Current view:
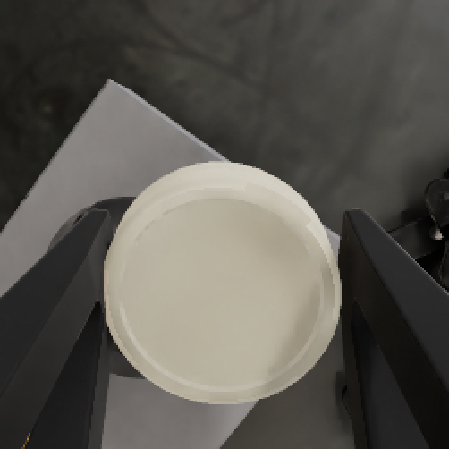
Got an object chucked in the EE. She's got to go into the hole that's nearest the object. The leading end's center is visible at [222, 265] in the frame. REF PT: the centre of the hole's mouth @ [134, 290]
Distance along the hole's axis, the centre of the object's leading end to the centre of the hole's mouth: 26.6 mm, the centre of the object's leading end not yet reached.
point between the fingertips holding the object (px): [226, 239]
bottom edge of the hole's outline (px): [136, 380]
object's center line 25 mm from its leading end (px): [220, 298]
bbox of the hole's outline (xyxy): [41, 196, 231, 378]
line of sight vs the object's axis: 11.7°
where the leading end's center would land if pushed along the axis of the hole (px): [224, 244]

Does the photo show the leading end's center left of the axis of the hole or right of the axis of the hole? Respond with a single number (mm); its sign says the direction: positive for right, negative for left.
20

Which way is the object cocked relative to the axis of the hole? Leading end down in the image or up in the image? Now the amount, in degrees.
up, 1.1°

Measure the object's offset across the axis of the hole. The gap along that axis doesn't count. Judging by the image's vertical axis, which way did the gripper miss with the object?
Up

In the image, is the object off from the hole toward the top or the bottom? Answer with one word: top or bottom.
top
